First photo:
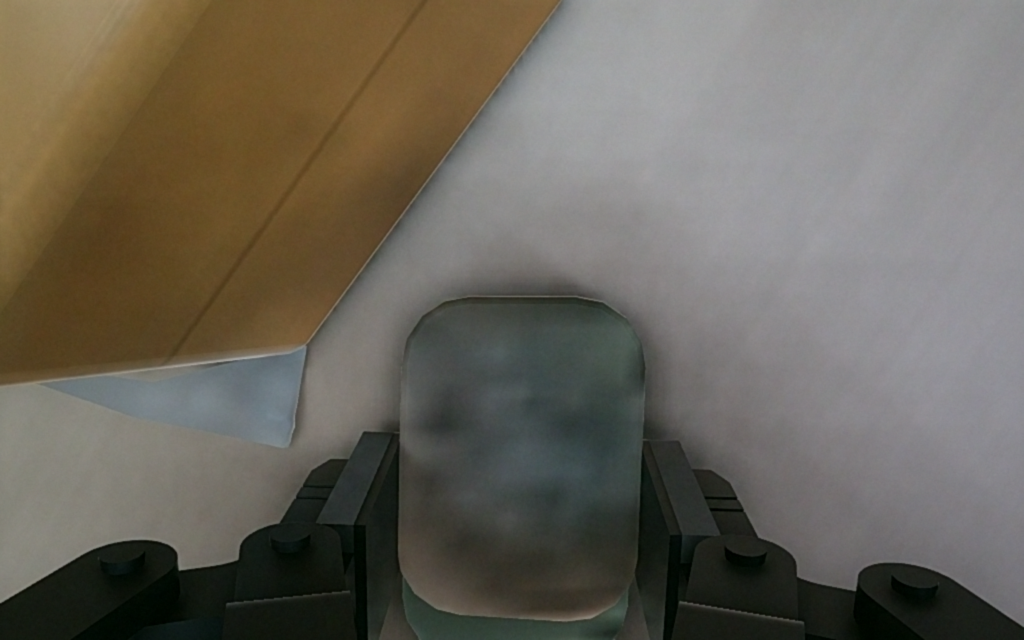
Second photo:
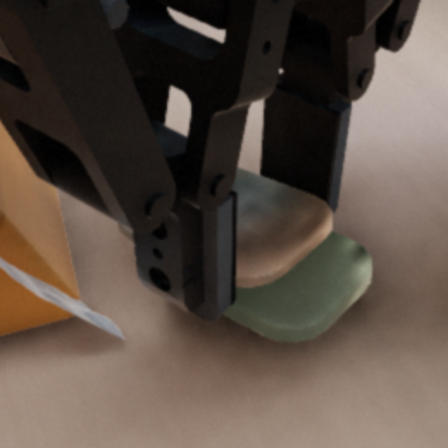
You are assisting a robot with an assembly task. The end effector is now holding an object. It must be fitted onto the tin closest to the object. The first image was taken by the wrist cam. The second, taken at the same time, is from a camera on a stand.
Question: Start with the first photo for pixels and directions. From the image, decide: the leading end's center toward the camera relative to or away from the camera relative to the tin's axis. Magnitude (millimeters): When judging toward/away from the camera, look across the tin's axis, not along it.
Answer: Toward, 12.8 mm

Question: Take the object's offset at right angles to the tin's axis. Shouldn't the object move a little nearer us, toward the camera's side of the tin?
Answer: No

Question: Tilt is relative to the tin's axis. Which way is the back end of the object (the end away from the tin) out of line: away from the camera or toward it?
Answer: Toward it

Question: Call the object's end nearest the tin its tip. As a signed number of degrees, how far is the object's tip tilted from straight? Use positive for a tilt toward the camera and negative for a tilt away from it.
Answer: -3°
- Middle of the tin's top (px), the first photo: (516, 520)
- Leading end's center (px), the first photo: (519, 456)
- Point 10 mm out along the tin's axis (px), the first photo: (516, 544)
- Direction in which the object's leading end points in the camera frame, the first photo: [0.02, -0.11, 0.99]
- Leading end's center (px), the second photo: (224, 223)
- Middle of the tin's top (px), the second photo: (262, 254)
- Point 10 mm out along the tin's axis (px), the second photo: (262, 223)
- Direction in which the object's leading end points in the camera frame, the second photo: [-0.01, 0.76, 0.65]
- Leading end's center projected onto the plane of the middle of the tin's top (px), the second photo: (224, 235)
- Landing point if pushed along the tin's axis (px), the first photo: (519, 448)

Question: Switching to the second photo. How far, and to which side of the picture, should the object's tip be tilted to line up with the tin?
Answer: 3° to the left

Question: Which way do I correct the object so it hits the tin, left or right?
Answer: right

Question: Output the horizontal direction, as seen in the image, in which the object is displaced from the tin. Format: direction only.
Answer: left
